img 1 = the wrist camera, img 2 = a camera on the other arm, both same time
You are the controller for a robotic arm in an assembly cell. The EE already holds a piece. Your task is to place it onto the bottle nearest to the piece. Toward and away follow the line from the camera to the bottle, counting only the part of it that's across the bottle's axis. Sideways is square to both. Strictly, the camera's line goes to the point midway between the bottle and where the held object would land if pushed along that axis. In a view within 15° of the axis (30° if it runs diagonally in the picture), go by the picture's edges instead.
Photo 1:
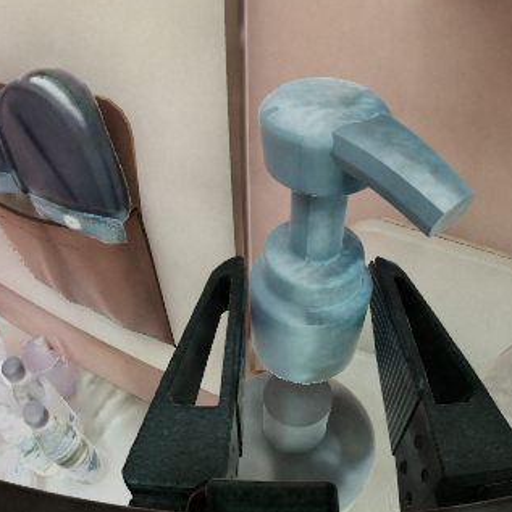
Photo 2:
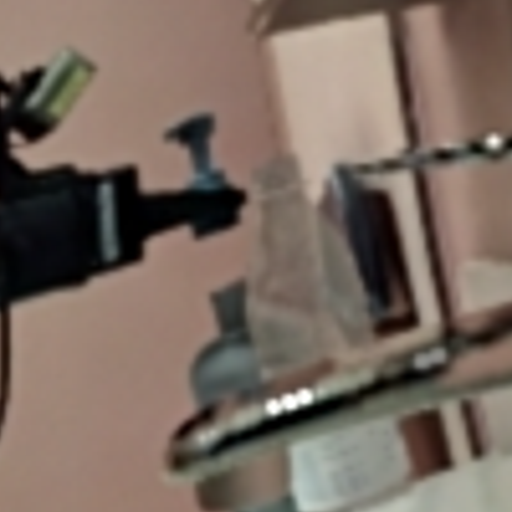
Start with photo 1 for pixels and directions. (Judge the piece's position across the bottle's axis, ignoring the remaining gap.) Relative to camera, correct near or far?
Near

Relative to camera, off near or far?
Far
